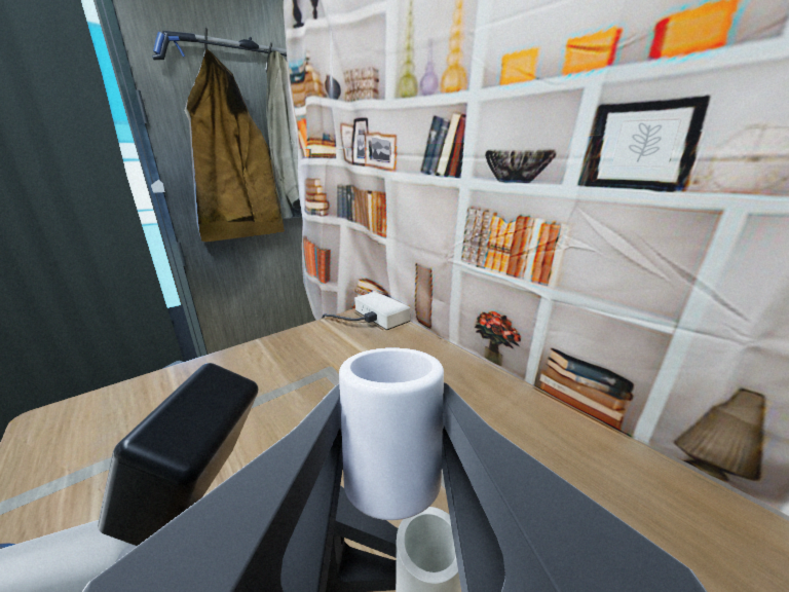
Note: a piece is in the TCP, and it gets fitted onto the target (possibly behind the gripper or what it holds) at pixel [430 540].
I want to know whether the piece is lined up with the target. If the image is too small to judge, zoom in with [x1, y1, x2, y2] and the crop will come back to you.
[180, 202, 570, 592]
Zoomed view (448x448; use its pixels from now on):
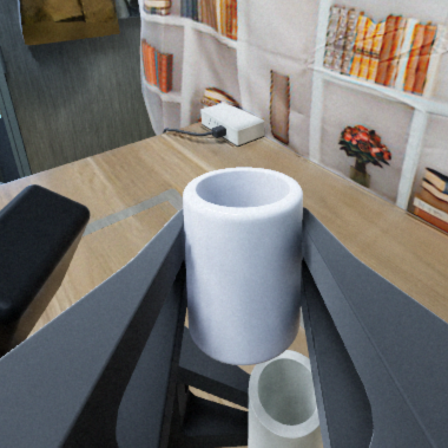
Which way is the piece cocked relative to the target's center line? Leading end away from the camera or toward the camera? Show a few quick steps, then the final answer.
If it were straight, the piece would be seen about 37° from end-on
It's seen about 49° from end-on
Its upper end leans 49 - 37 = 12° away from the camera, so its leading end points toward the camera
Answer: toward
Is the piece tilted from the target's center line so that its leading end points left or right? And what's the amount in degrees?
right, 1 degree
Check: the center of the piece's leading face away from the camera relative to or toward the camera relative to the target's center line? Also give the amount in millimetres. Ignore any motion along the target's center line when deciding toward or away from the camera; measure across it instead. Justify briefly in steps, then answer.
Leading end at (244, 318), target at (288, 388)
Gap along the axis ≈ 29.9 mm
Pushed straight on, it lands at (244, 382)
Its miss has a component of 3.2 px away from the camera
Scale that way ≈ 3.3 px/mm
Offset = 3.2 / 3.3 = 1.0 mm
Answer: away, 1.0 mm
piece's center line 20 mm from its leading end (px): (243, 258)
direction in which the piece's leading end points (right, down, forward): [0.01, 0.98, 0.18]
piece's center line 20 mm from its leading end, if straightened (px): (243, 268)
